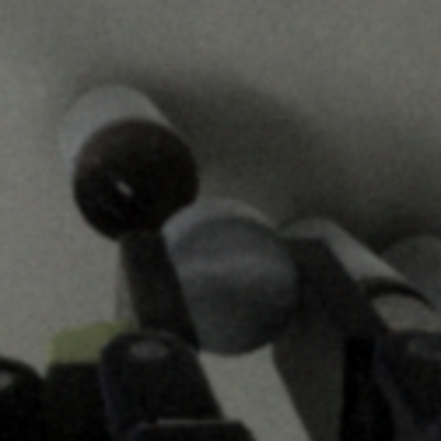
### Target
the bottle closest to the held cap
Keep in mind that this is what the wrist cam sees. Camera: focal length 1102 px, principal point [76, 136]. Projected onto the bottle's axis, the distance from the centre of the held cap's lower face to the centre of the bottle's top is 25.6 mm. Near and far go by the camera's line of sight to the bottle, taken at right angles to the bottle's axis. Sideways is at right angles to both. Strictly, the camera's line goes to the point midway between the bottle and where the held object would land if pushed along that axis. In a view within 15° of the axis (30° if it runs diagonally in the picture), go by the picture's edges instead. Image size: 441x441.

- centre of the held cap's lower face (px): [216, 264]
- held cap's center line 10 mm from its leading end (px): [228, 282]
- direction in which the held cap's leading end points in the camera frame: [-0.06, -0.16, 0.99]
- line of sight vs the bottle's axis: 14°
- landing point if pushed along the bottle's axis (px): [190, 224]
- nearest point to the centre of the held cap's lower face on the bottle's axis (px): [161, 230]
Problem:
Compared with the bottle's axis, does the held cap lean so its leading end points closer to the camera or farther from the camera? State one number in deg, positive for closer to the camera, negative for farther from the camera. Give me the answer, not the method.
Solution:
-1
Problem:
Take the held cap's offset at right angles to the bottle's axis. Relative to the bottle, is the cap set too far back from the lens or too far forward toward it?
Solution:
Too far back from the lens, 9.3 mm.
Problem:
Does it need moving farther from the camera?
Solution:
No.
